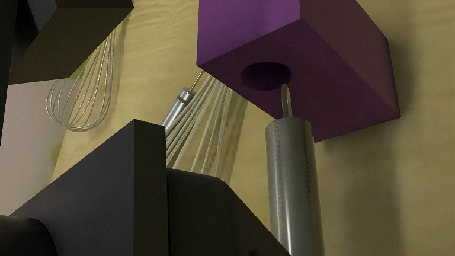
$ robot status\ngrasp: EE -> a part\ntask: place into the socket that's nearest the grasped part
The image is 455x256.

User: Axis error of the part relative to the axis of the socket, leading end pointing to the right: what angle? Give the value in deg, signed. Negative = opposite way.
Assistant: -1.2
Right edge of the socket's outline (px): (292, 75)
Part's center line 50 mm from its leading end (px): (295, 208)
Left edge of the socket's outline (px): (239, 78)
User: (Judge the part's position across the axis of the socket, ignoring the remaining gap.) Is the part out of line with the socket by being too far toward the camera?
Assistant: No
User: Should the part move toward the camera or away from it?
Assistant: toward
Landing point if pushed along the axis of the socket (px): (285, 80)
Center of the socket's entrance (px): (266, 76)
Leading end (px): (285, 86)
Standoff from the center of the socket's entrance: 2.6 mm
